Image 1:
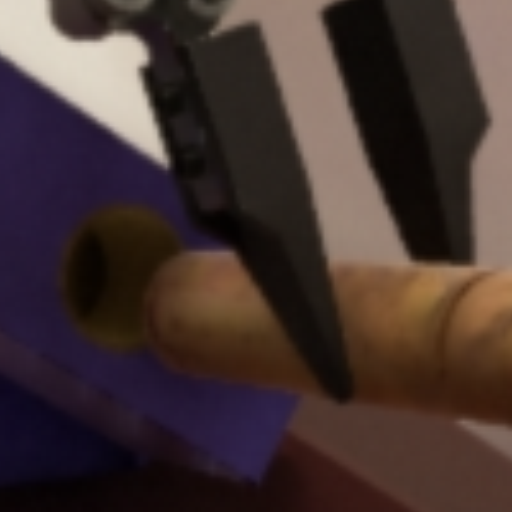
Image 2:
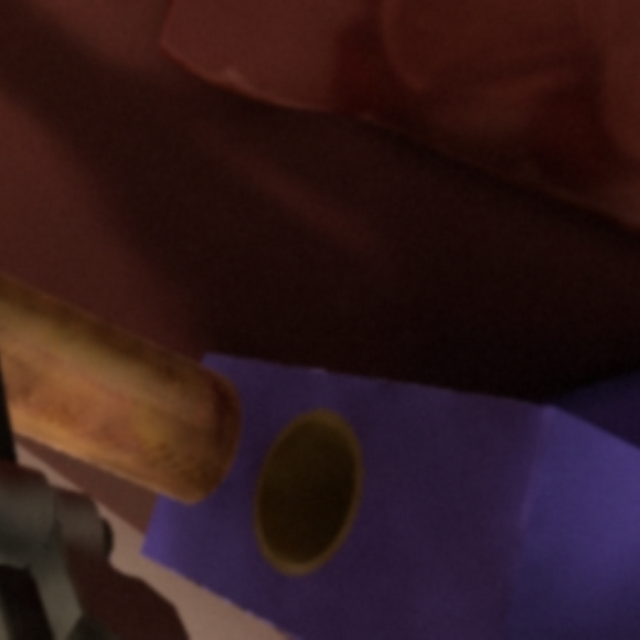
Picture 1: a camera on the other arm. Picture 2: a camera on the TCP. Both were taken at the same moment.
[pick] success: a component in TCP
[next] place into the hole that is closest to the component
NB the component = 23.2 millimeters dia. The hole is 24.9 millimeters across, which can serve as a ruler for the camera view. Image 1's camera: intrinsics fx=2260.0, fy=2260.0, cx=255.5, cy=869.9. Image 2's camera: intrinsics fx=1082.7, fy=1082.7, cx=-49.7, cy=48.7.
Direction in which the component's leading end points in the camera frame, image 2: [0.87, 0.44, 0.21]
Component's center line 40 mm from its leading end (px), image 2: [12, 353]
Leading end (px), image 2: [204, 438]
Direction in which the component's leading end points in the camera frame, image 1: [-0.47, -0.26, 0.84]
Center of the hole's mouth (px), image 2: [305, 489]
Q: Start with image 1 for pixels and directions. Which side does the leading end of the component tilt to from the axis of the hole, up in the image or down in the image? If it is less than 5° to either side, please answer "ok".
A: ok
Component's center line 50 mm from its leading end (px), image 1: [325, 328]
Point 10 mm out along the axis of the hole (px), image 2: [258, 468]
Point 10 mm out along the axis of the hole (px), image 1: [148, 281]
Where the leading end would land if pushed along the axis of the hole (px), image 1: [157, 308]
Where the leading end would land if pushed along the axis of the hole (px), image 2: [277, 471]
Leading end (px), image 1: [195, 313]
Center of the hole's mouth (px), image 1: [125, 278]
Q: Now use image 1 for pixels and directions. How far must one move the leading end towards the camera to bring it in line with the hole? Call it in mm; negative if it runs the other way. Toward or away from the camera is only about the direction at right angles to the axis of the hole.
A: 7.7
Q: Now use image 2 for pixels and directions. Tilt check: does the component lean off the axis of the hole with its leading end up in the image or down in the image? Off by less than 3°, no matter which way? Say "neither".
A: neither
